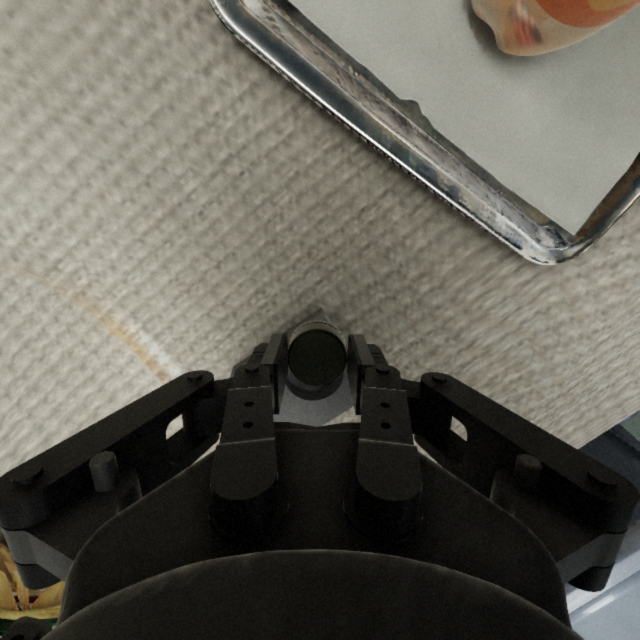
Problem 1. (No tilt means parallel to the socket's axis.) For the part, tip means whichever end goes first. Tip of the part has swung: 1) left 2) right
2
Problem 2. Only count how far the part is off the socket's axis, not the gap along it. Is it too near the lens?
Yes
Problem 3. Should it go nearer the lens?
No
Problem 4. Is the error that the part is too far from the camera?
No
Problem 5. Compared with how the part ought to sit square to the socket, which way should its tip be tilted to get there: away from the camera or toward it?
Toward it
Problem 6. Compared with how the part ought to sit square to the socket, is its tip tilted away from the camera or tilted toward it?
Away from the camera
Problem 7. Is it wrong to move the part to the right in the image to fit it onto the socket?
Yes
